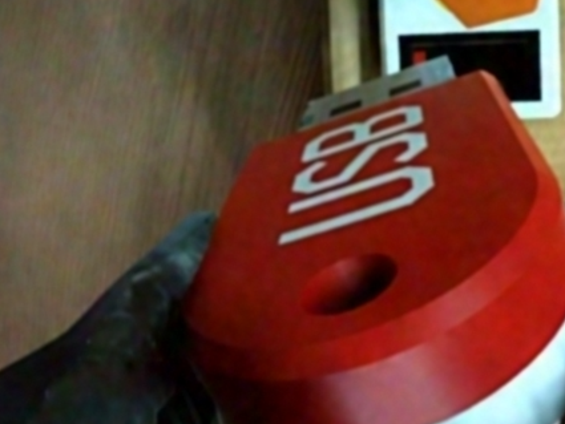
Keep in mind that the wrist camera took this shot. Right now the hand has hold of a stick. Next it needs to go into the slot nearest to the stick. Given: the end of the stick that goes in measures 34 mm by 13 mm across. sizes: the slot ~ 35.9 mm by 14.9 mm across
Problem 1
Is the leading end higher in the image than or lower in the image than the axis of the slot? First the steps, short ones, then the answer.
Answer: Leading end at (386, 102), slot at (470, 68)
Gap along the axis ≈ 48.1 mm
Pushed straight in, it lands at (409, 78)
Its miss has a component of 10.6 px toward the bottom of the picture
Scale that way ≈ 3.3 px/mm
Offset = 10.6 / 3.3 = 3.2 mm
Answer: Lower
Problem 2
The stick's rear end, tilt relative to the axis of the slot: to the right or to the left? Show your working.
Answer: Leading end at (386, 102)
50 mm back along its center line: (386, 187)
If it were straight, that would be at (340, 148)
The difference has a component of 44.1 px to the right
At about 6.05 px/mm, that's 44.1 / 6.05 = 7.3 mm
Its rear end leans asin(7.3 / 50) = 8° that way, so its leading end points to the left
Answer: Right
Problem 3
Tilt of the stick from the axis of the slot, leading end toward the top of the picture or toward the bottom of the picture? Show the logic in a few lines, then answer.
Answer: Leading end at (386, 102)
50 mm back along its center line: (386, 187)
If it were straight, that would be at (340, 148)
The difference has a component of 38.6 px toward the bottom of the picture
At about 5.93 px/mm, that's 38.6 / 5.93 = 6.5 mm
Its rear end leans asin(6.5 / 50) = 7° that way, so its leading end points toward the top of the picture
Answer: Up
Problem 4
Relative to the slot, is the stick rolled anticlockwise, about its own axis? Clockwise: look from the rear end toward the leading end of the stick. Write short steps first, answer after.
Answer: Across its leading end, its midline runs from (319, 124) to (453, 78)
Matched to the slot, that would run from (314, 105) to (457, 98)
So it's rolled about 16° anticlockwise
Answer: Yes
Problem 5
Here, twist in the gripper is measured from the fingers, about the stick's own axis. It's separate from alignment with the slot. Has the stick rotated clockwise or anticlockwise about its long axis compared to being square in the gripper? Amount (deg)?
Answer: 18° anticlockwise
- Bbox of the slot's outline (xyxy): [404, 35, 535, 99]
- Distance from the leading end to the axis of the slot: 18.6 mm
